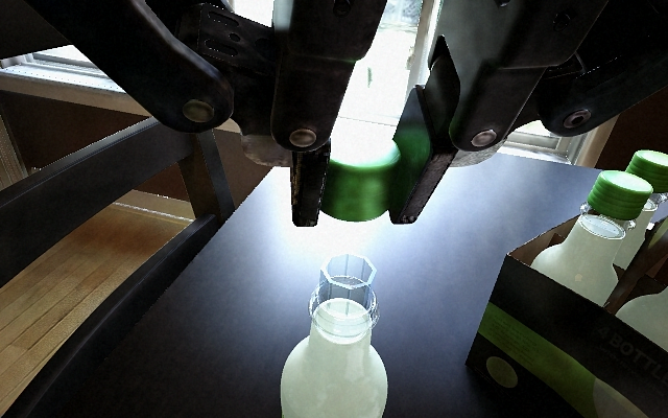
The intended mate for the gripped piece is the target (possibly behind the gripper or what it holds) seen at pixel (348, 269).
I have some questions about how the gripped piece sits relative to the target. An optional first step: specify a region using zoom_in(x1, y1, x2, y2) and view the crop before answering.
zoom_in(230, 80, 500, 350)
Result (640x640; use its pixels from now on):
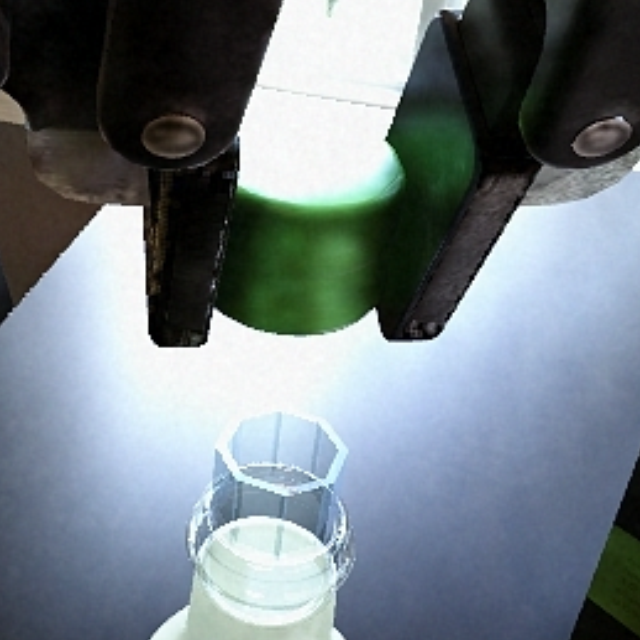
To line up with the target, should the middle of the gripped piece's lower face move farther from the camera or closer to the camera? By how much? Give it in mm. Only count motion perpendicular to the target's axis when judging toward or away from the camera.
4.9 mm farther
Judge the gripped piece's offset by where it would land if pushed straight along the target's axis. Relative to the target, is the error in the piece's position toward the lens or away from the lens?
Toward the lens
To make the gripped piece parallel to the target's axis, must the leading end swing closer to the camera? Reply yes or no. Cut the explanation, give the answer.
yes
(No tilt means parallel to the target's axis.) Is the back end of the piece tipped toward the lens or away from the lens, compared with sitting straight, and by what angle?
Toward the lens, 5°
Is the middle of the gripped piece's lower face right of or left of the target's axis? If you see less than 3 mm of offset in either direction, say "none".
none
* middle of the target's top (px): (282, 448)
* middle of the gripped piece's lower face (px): (286, 275)
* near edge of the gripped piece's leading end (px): (278, 338)
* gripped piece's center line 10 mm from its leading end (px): (296, 210)
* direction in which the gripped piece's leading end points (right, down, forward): [-0.09, 0.77, 0.63]
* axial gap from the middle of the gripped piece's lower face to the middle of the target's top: 33.9 mm
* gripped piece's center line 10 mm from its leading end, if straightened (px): (294, 206)
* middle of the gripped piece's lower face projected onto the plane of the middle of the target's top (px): (264, 468)
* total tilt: 6 deg
